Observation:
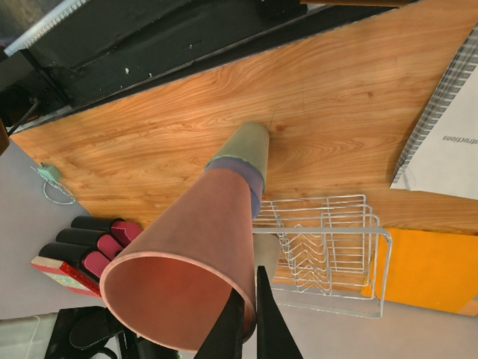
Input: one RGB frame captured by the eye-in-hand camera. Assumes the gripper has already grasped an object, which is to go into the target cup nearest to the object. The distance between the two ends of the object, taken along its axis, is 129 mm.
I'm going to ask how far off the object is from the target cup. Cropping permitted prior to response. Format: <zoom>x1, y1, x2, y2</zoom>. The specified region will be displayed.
<zoom>60, 79, 340, 359</zoom>
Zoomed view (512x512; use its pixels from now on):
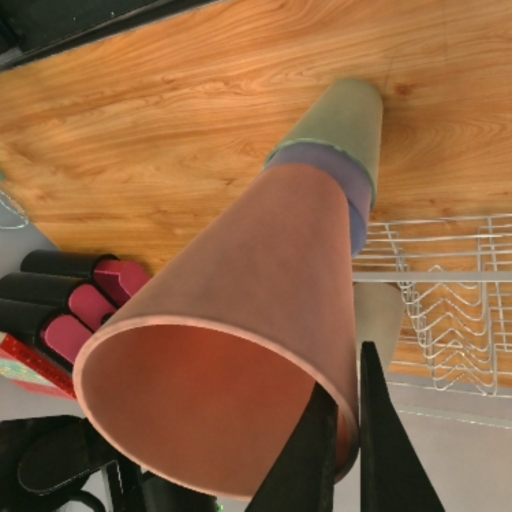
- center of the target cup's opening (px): [302, 224]
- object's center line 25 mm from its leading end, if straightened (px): [284, 237]
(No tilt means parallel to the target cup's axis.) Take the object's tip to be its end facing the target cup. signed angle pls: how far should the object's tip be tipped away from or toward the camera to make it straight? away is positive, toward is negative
-15.7°
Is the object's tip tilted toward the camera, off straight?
No.
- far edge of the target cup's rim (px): [287, 256]
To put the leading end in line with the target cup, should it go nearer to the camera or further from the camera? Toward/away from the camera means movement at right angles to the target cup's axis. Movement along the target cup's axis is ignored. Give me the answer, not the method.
further
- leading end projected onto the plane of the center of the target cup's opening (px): [303, 197]
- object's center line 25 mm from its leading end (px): [289, 230]
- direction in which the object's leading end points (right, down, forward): [0.13, -0.45, 0.88]
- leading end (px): [298, 207]
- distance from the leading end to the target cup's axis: 25.2 mm
